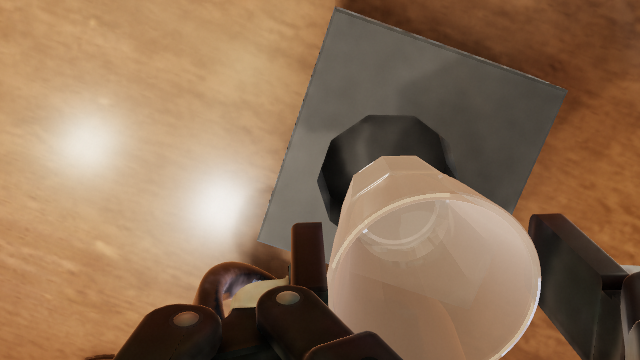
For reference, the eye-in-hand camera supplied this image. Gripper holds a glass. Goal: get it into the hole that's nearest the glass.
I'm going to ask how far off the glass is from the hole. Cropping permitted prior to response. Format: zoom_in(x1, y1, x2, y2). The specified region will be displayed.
zoom_in(250, 20, 530, 300)
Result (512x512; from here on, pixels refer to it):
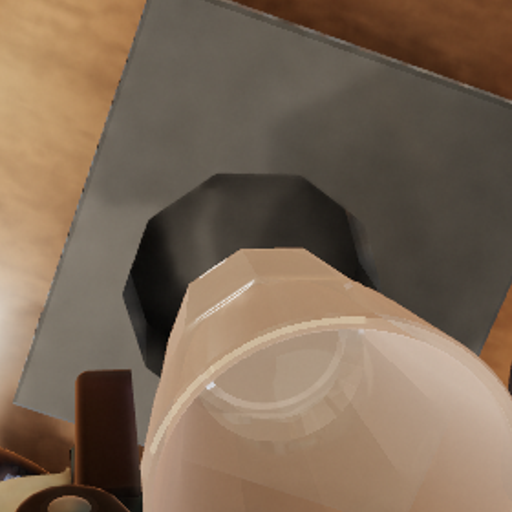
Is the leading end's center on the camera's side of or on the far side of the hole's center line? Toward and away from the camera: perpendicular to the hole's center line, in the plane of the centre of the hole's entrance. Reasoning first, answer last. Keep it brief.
Leading end at (266, 335), hole at (252, 297)
Gap along the axis ≈ 4.0 mm
Pushed straight in, it lands at (264, 329)
Its miss has a component of 34.0 px away from the camera
Scale that way ≈ 5.17 px/mm
Offset = 34.0 / 5.17 = 6.6 mm
=> far side
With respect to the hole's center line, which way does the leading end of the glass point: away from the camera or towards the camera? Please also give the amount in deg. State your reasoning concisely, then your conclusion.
Leading end at (266, 335)
50 mm back along its center line: (322, 467)
If it were straight, that would be at (298, 445)
The difference has a component of 28.4 px away from the camera
At about 6.51 px/mm, that's 28.4 / 6.51 = 4.4 mm
Its rear end leans asin(4.4 / 50) = 5° that way, so its leading end points towards the camera
=> towards, 5 degrees
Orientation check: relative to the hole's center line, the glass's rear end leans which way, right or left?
right
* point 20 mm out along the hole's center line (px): (262, 330)
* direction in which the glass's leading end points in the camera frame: [-0.05, -0.34, 0.94]
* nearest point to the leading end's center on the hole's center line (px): (254, 303)
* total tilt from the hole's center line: 6 degrees
